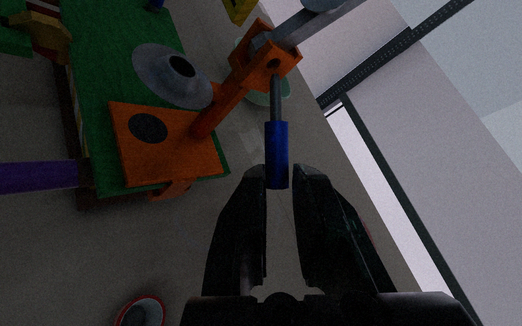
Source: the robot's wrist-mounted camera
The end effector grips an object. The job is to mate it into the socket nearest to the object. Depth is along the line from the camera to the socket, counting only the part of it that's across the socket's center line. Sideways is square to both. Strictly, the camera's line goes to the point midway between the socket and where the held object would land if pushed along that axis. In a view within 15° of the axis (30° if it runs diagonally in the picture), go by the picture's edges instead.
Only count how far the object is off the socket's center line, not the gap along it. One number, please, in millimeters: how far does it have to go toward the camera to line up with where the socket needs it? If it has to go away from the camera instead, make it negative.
+3.6 mm

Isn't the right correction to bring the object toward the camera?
Yes

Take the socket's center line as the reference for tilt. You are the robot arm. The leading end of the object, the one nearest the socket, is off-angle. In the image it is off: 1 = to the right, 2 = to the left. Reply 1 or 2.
1

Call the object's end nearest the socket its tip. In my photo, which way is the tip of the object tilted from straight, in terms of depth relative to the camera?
Toward the camera
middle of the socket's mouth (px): (273, 64)
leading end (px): (275, 74)
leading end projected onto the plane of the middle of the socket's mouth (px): (273, 69)
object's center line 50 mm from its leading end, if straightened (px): (317, 162)
